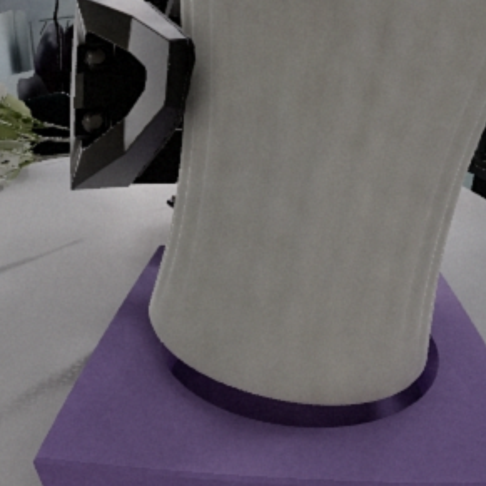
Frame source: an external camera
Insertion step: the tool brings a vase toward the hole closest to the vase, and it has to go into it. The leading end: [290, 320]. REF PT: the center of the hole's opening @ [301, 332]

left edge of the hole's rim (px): [165, 321]
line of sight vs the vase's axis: 64°
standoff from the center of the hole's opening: 0.49 cm
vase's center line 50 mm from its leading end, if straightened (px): [302, 140]
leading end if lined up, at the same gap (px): [302, 317]
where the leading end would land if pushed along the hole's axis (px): [289, 334]
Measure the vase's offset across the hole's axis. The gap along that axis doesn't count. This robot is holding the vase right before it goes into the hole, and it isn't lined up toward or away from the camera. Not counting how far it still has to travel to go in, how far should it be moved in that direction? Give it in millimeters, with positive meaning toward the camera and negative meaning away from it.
-2.1 mm
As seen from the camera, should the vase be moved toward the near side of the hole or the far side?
far
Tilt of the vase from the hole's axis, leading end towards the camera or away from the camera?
towards
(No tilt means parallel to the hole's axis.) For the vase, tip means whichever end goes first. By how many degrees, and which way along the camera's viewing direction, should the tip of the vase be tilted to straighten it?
3° away from the camera
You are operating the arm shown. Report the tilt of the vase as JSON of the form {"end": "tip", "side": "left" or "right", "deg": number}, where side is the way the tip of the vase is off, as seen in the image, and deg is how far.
{"end": "tip", "side": "left", "deg": 6}
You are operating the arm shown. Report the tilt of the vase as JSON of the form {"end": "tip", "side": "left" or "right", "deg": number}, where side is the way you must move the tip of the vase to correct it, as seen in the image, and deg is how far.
{"end": "tip", "side": "right", "deg": 6}
